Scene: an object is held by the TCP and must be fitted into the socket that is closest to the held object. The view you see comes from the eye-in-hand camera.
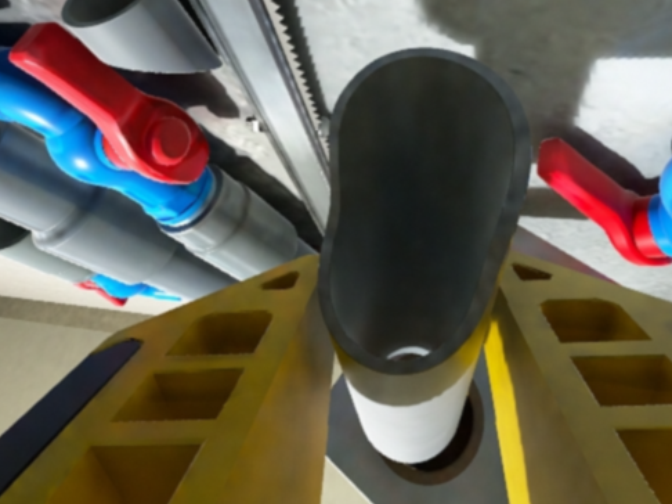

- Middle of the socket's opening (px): (426, 413)
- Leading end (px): (409, 400)
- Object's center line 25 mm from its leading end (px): (408, 373)
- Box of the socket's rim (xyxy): [380, 361, 473, 471]
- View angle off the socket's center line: 7 degrees
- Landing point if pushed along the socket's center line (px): (418, 409)

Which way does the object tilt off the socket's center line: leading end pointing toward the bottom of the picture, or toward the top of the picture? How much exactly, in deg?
Down, 7 degrees

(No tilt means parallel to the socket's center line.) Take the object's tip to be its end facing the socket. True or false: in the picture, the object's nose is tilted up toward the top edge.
False

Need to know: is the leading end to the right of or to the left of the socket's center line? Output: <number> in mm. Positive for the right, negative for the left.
-2

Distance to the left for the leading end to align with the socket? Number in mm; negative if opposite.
-2

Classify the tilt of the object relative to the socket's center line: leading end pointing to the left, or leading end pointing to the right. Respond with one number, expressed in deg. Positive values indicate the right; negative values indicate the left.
-7

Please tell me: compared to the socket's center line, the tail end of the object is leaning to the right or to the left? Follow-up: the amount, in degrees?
Right, 7 degrees

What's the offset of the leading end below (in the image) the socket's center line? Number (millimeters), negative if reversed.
-1

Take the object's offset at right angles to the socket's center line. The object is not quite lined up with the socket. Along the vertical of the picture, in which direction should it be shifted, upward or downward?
Downward
